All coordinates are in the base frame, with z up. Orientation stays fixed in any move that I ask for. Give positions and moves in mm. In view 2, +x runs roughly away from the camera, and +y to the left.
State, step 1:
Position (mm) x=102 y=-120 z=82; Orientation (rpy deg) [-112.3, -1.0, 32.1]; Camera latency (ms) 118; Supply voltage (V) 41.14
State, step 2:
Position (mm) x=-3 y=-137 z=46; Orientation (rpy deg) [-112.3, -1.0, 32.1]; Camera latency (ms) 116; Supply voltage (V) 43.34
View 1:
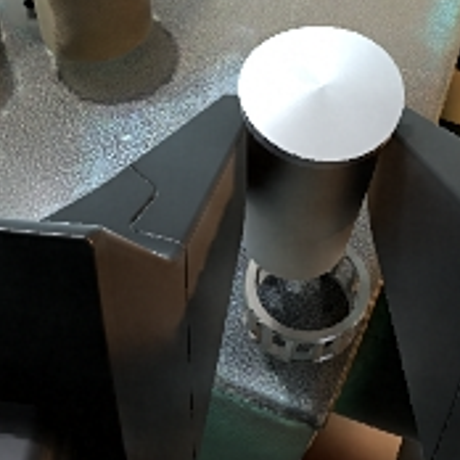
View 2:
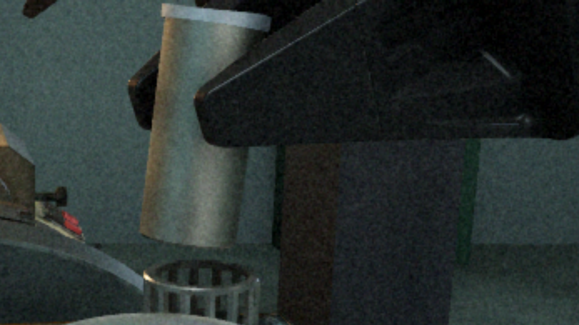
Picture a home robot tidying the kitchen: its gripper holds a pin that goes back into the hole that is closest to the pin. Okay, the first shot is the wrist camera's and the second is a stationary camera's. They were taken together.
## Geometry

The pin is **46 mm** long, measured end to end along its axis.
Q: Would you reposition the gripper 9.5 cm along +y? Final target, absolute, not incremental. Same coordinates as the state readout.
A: x=-3 y=-42 z=46
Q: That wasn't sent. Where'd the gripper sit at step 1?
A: x=102 y=-120 z=82
